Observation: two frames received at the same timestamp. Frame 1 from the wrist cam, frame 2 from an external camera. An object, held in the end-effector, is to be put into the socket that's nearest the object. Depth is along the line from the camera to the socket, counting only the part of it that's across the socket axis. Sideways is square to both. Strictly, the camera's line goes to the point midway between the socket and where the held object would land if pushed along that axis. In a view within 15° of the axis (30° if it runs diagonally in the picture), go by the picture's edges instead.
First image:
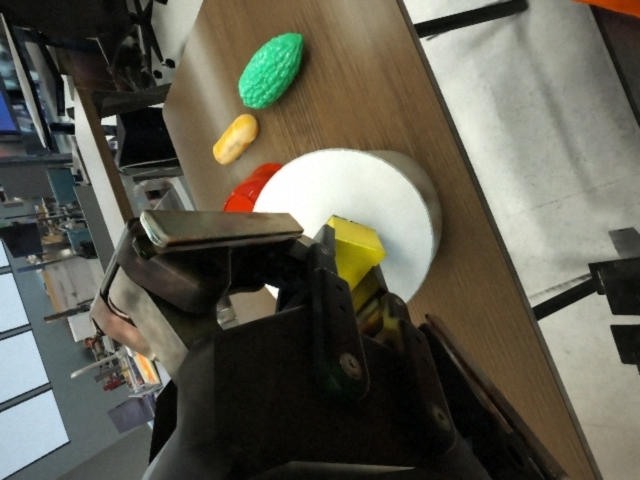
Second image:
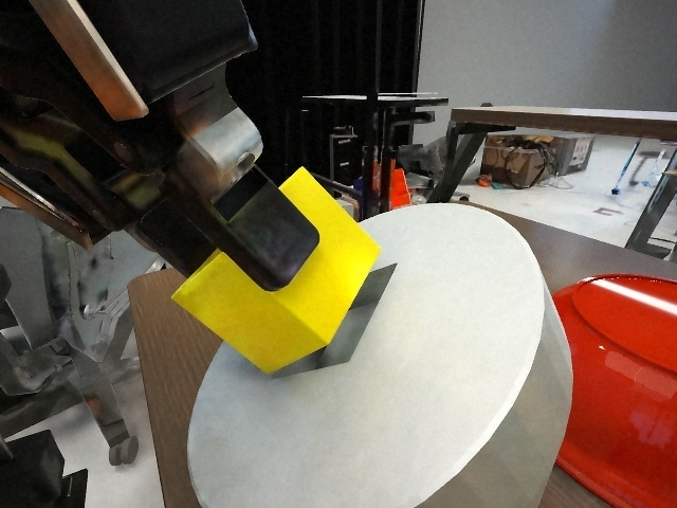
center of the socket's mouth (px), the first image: x=335, y=245
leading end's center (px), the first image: x=334, y=245
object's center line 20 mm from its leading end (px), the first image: x=335, y=258
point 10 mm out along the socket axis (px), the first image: x=333, y=249
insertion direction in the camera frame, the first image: [0.19, -0.25, 0.95]
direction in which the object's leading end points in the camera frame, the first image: [0.03, -0.37, 0.93]
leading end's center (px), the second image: x=326, y=309
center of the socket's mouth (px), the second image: x=336, y=318
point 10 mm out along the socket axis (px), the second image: x=320, y=298
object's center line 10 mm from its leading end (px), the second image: x=305, y=289
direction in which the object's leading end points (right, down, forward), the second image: [0.67, 0.68, 0.29]
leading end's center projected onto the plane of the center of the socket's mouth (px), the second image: x=336, y=321
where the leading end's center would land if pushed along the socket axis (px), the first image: x=335, y=243
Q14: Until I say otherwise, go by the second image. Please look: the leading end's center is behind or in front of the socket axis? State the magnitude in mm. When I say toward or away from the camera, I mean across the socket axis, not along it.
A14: in front, 1.6 mm
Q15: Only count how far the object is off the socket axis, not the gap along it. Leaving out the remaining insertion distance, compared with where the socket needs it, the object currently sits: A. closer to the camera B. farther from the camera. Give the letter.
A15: A
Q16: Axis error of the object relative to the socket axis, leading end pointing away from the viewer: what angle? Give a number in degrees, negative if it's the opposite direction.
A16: -10
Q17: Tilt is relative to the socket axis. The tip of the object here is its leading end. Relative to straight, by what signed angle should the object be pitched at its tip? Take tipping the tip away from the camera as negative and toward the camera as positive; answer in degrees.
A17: -10°
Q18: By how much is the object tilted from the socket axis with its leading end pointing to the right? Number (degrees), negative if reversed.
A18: 6
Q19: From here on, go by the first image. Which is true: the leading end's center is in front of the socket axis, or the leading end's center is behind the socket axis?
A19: in front
